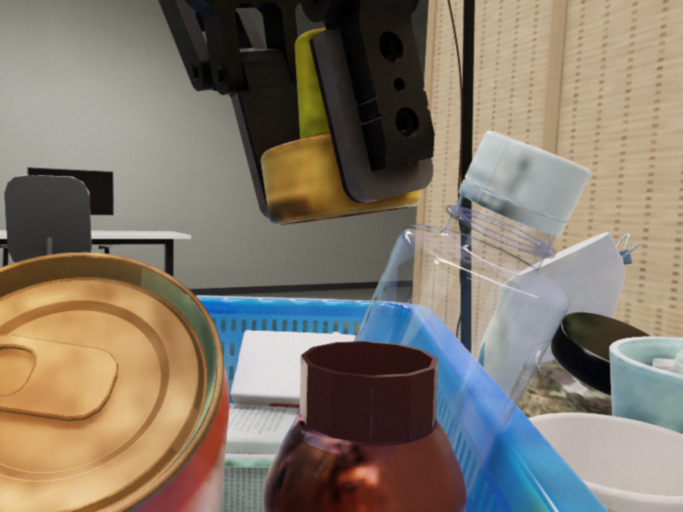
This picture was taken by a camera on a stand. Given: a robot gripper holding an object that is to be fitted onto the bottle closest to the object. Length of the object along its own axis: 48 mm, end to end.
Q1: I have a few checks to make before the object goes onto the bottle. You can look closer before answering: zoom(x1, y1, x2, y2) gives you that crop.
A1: zoom(160, 120, 520, 480)
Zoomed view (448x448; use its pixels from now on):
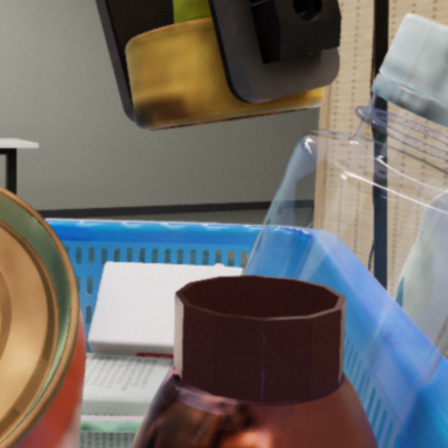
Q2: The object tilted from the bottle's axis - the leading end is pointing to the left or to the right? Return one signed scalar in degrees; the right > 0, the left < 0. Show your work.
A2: Leading end at (231, 119)
10 mm back along its center line: (224, 73)
If it were straight, that would be at (232, 72)
The difference has a component of 7.4 px to the left
At about 4.63 px/mm, that's 7.4 / 4.63 = 1.6 mm
Its tail end leans asin(1.6 / 10) = 9° that way, so its leading end points to the right
Answer: 9
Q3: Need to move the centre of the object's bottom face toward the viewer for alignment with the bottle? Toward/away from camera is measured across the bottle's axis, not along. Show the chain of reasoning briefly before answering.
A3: Leading end at (231, 119), bottle at (260, 294)
Gap along the axis ≈ 36.0 mm
Pushed straight on, it lands at (227, 282)
Its miss has a component of 11.0 px away from the viewer
Scale that way ≈ 1.15 px/mm
Offset = 11.0 / 1.15 = 9.6 mm
Answer: yes
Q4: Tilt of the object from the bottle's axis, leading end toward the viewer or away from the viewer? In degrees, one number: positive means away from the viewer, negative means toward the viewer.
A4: -1
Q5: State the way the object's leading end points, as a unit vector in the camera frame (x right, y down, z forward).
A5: [0.14, 0.99, 0.05]
